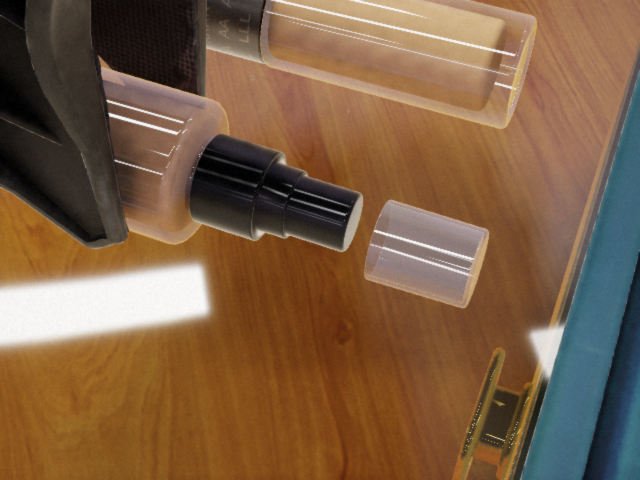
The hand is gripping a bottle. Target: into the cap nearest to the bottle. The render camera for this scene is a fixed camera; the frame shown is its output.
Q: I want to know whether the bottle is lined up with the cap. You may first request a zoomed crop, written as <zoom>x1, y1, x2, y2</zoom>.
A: <zoom>150, 100, 450, 400</zoom>
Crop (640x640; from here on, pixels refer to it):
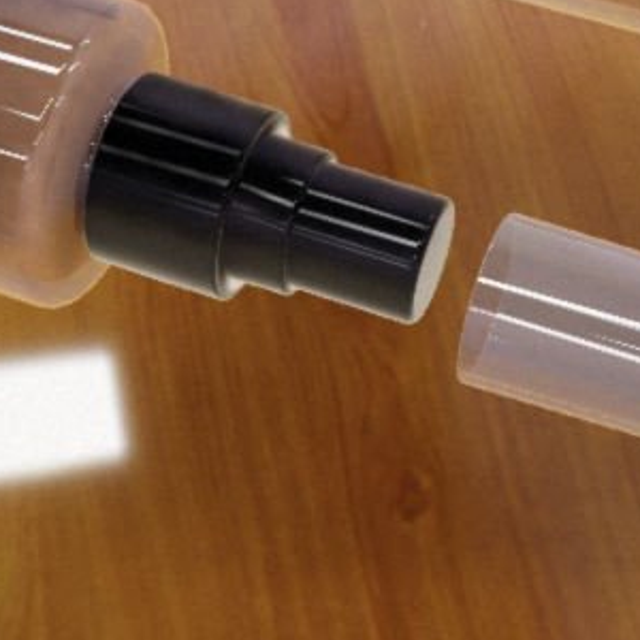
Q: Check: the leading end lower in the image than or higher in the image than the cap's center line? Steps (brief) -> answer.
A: Leading end at (434, 262), cap at (487, 297)
Gap along the axis ≈ 7.2 mm
Pushed straight in, it lands at (495, 281)
Its miss has a component of 18.0 px toward the top of the picture
Scale that way ≈ 9.12 px/mm
Offset = 18.0 / 9.12 = 2.0 mm
Answer: higher
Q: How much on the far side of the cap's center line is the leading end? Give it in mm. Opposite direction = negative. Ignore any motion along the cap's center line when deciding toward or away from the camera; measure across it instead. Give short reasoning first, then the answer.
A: Leading end at (434, 262), cap at (487, 297)
Gap along the axis ≈ 7.2 mm
Pushed straight in, it lands at (495, 281)
Its miss has a component of 2.9 px to the far side
Scale that way ≈ 1.55 px/mm
Offset = 2.9 / 1.55 = 1.9 mm
Answer: 1.9
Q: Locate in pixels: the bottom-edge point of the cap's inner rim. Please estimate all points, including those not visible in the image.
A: (463, 375)
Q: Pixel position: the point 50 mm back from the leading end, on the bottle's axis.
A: (28, 135)
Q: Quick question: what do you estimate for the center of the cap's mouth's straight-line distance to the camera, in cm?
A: 24.3 cm
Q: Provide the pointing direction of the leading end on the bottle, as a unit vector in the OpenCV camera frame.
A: [0.93, 0.30, -0.21]
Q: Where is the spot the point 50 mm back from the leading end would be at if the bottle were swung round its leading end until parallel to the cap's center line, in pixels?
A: (28, 140)
